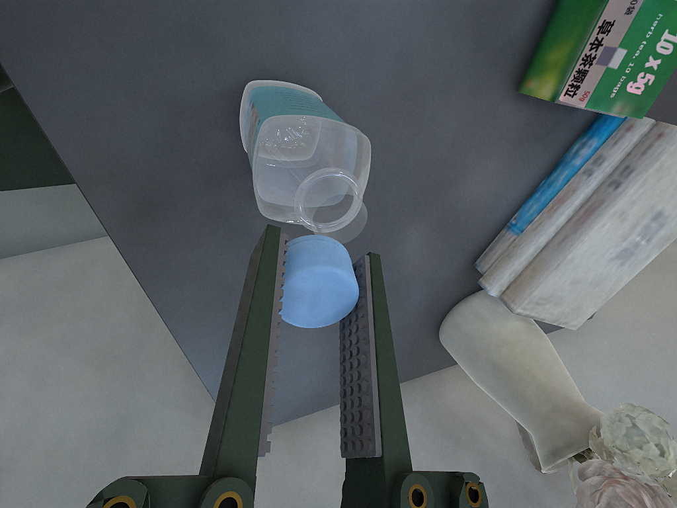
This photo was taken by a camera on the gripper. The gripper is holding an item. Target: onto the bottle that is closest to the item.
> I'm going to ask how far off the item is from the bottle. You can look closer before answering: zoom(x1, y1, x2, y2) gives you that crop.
zoom(140, 100, 360, 320)
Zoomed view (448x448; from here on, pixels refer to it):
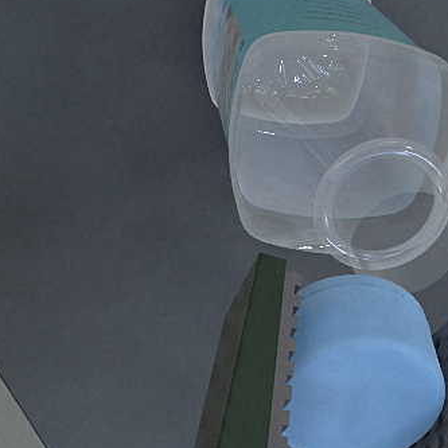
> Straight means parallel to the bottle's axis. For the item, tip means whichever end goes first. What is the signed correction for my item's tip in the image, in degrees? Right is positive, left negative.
-7.2°
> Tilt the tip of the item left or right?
Left
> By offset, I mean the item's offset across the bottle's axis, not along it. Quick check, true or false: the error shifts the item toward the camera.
False
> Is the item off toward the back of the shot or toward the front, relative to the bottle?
Toward the back
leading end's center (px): (348, 339)
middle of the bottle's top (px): (385, 208)
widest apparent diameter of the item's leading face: 162 px
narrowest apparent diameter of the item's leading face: 123 px
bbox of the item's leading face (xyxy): [265, 273, 426, 397]
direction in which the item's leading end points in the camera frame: [-0.17, -0.61, 0.77]
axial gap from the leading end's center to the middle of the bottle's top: 33.7 mm
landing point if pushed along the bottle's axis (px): (314, 252)
